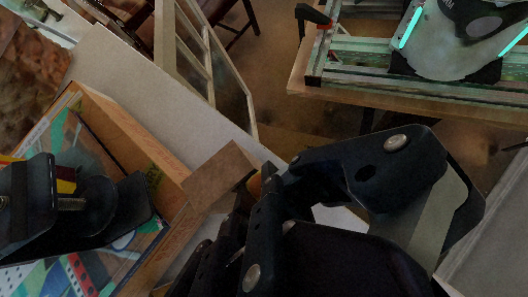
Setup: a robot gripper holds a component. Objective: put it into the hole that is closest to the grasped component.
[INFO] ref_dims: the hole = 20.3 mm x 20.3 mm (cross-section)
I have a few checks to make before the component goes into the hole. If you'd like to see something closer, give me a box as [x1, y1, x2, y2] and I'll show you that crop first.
[210, 110, 320, 220]
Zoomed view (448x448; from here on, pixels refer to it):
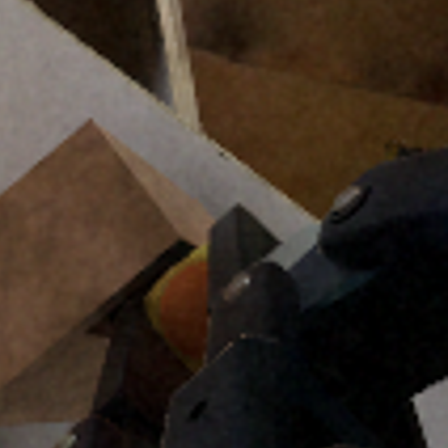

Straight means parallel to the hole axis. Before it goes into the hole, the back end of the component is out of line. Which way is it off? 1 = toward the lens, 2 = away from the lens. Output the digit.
2

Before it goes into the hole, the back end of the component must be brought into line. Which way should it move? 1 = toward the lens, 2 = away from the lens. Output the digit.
1

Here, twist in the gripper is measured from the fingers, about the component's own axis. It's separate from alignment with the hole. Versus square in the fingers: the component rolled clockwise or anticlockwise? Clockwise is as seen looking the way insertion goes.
clockwise

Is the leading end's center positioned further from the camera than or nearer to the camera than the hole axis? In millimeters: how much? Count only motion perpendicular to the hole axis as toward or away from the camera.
Can't tell exactly from this view: probably between 10.0 mm nearer and 2.0 mm further. I'd look again from closer, or from another side.

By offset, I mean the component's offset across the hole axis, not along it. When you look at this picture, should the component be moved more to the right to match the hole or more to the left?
left

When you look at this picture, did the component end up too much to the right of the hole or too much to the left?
right

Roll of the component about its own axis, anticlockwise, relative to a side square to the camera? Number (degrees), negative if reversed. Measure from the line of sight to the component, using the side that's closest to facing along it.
8

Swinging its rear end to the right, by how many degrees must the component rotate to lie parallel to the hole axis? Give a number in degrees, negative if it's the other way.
-2
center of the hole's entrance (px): [145, 303]
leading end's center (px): [184, 269]
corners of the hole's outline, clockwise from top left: [83, 333], [169, 261], [201, 276], [124, 340]
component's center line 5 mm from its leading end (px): [201, 291]
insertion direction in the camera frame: [-0.59, -0.72, 0.37]
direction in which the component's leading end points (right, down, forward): [-0.62, -0.74, 0.26]
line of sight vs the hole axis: 73 degrees
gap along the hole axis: 1.7 mm
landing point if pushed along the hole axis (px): [179, 262]
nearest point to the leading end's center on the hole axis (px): [150, 310]
